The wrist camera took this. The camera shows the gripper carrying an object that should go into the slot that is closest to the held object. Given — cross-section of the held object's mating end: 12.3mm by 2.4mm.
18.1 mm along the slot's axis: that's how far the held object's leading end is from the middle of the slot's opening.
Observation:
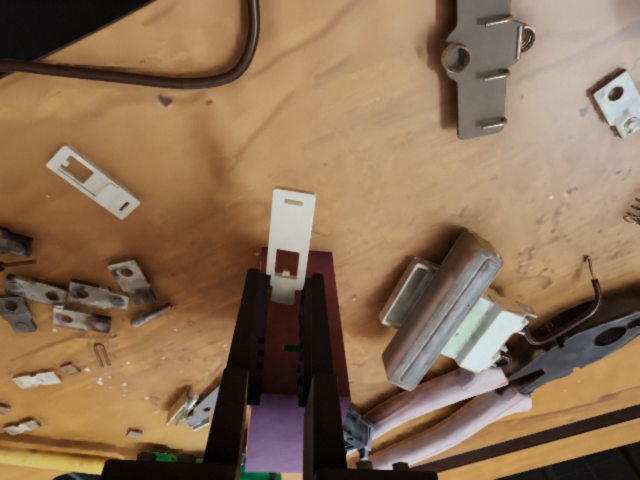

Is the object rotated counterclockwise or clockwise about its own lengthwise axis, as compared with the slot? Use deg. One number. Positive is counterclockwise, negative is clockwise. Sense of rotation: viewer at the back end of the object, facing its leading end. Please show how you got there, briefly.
Across its leading end, its midline runs from (271, 299) to (294, 303)
Matched to the slot, that would run from (270, 300) to (294, 301)
So it's rolled about 11° clockwise
Answer: -11
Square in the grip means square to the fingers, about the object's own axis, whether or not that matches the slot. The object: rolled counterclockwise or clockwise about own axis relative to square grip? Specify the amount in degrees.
Clockwise, 9°
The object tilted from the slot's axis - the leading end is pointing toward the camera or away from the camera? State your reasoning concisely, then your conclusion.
If it were straight, the object would be seen about 46° from end-on
It's seen about 54° from end-on
Its back end leans 54 - 46 = 8° away from the camera, so its leading end points toward the camera
Answer: Toward
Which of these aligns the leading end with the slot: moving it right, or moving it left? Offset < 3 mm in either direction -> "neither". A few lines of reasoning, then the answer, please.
Leading end at (282, 301), slot at (302, 348)
Gap along the axis ≈ 18.1 mm
Pushed straight in, it lands at (277, 338)
Its miss has a component of 26.3 px left
Scale that way ≈ 2.89 px/mm
Offset = 26.3 / 2.89 = 9.1 mm
Answer: Right
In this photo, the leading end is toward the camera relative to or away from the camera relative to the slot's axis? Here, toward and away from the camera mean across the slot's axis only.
Away
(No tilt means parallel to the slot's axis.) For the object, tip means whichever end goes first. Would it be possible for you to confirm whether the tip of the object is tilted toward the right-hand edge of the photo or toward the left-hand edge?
It is tilted toward the right-hand edge.
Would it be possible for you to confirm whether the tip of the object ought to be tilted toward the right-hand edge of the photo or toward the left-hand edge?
It ought to be tilted toward the left-hand edge.
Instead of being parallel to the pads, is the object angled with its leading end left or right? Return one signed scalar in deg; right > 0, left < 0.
0
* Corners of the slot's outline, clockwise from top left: (283, 344), (320, 346), (321, 353), (283, 351)
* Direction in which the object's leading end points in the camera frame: [-0.13, 0.87, 0.47]
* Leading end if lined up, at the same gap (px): (309, 311)
